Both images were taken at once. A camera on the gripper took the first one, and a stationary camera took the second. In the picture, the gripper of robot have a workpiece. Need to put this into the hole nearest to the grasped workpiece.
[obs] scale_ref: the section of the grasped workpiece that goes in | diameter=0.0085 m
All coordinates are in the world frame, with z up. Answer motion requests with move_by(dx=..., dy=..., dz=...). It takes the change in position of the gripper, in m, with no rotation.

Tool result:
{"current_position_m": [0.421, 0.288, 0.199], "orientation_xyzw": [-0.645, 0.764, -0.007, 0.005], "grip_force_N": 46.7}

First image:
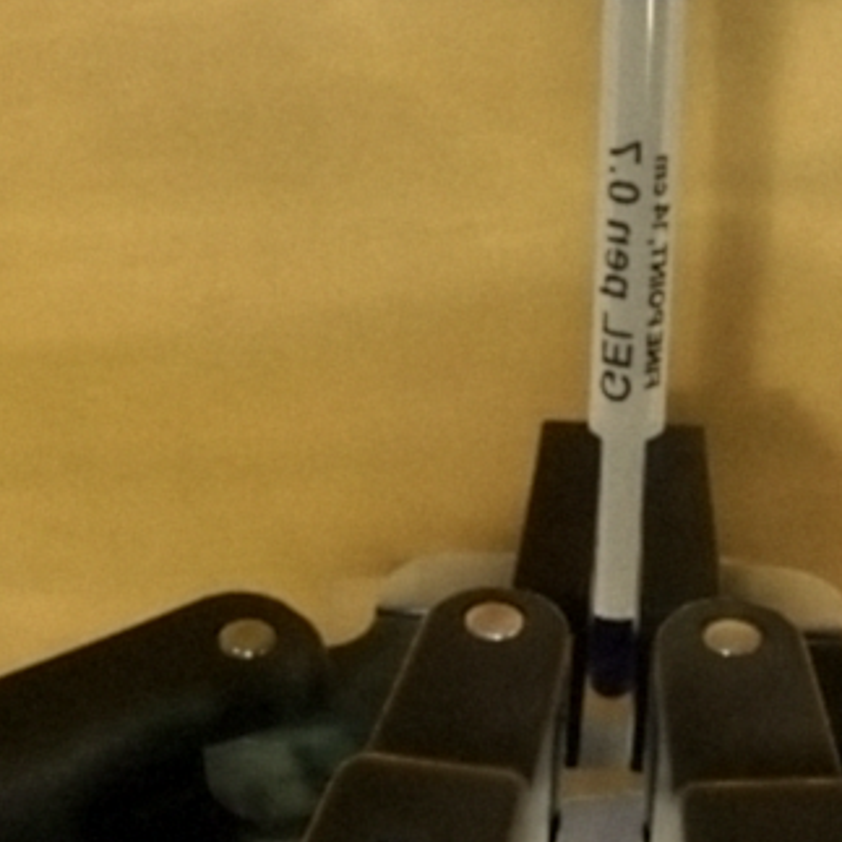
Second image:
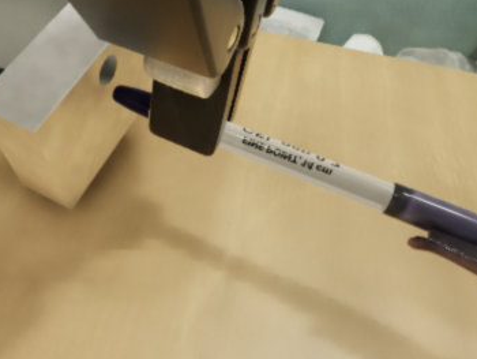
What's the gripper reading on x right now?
0.421 m
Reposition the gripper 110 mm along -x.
move_by(dx=-0.110, dy=0.000, dz=0.000)
